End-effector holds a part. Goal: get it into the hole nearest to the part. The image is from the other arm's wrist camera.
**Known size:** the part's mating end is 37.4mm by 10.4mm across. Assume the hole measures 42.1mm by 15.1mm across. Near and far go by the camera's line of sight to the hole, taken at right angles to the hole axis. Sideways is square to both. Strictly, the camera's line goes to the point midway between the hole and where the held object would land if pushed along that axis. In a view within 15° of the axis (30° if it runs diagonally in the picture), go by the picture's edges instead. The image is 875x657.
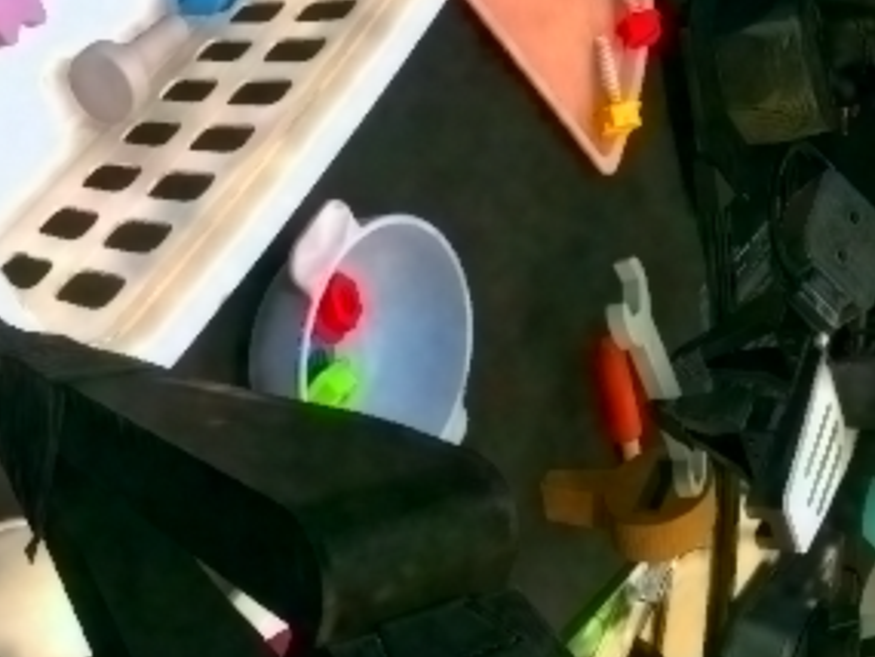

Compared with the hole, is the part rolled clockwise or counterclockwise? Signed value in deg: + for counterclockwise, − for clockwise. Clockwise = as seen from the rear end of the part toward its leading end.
6
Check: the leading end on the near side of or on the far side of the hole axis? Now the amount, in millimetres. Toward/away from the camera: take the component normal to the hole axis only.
Hard to tell from this view: somewhere between 17.0 mm to the near side and 5.0 mm to the near side. I'd look again from closer, or from another side.
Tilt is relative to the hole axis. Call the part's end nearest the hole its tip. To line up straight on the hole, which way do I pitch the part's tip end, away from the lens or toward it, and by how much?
Toward the lens, 13°
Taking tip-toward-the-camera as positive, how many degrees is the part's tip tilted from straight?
-13 degrees
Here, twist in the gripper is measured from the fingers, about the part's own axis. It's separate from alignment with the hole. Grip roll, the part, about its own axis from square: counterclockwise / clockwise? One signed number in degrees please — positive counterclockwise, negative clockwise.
15
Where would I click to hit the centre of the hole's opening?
(658,484)
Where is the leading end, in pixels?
(696,480)
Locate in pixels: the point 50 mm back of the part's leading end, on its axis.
(677,427)
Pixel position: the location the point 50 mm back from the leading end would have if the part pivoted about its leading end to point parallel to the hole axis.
(689,408)
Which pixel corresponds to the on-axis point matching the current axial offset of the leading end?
(657,474)
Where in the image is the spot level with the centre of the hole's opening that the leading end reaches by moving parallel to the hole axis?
(697,490)
